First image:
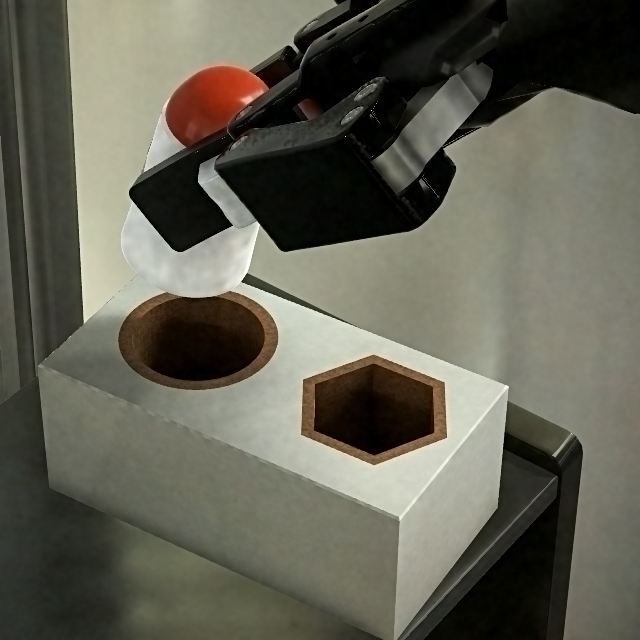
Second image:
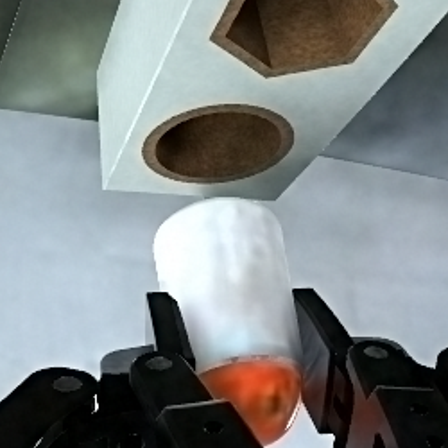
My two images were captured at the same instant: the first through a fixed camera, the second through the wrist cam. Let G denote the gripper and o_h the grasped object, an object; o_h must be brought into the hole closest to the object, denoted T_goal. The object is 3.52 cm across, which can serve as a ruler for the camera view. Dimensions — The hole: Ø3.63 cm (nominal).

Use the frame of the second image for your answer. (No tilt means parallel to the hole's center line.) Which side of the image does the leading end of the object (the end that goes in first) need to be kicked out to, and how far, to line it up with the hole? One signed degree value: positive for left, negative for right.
-2.8°
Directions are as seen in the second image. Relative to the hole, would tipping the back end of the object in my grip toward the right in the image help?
No
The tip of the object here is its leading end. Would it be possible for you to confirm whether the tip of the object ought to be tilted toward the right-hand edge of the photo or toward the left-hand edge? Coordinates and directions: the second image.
It ought to be tilted toward the right-hand edge.
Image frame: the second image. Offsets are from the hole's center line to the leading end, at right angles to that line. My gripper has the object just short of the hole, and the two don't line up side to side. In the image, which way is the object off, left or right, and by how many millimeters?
Left, 3.7 mm
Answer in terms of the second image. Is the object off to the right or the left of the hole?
It's off to the left.
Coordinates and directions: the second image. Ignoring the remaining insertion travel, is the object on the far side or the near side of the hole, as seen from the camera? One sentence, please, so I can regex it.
It is on the far side.
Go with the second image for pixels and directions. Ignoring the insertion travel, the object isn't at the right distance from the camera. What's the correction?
Bring it closer to the camera.
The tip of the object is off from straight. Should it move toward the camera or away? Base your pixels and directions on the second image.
toward
